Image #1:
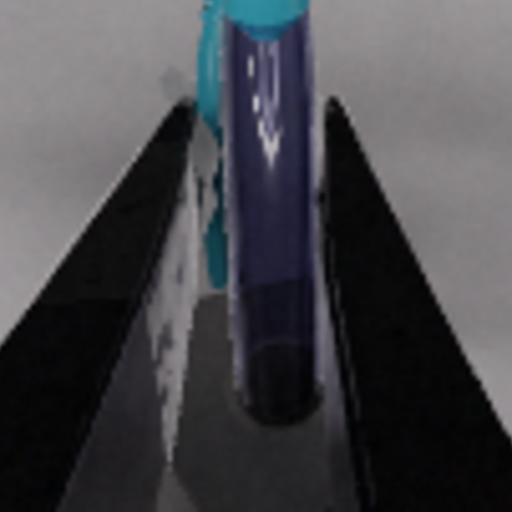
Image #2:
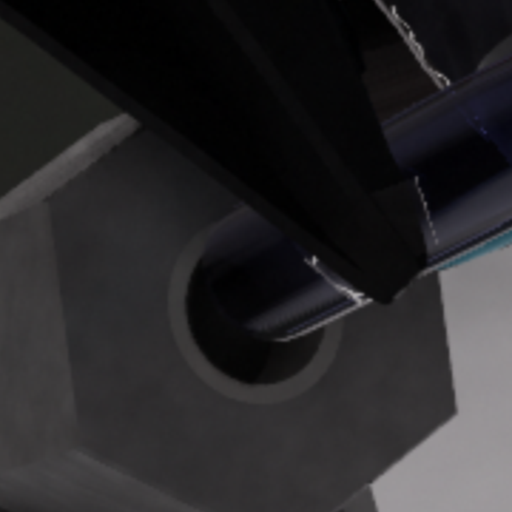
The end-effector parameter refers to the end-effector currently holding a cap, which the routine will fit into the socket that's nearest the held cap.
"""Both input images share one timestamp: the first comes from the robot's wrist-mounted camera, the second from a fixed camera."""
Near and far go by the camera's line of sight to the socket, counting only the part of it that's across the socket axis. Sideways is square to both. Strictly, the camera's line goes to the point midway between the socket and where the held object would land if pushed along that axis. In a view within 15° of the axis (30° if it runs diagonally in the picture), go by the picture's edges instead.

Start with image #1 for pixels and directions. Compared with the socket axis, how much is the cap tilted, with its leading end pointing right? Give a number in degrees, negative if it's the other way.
0.8
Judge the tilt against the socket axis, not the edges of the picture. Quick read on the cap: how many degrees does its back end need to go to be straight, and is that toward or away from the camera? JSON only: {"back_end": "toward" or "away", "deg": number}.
{"back_end": "away", "deg": 3.3}
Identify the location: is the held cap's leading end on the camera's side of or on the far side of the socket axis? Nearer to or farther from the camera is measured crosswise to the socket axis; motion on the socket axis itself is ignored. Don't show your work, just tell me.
Camera's side
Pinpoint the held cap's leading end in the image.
(278, 374)
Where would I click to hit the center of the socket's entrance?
(282, 382)
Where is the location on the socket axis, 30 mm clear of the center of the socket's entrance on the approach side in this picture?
(279, 192)
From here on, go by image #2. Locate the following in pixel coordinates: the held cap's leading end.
(268, 270)
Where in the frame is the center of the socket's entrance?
(256, 308)
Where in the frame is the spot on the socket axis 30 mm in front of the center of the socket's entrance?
(416, 250)
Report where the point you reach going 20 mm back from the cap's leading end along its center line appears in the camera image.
(370, 216)
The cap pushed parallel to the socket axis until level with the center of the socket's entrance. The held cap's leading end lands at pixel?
(247, 278)
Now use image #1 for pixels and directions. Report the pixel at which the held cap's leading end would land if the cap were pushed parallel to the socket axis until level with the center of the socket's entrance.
(279, 399)
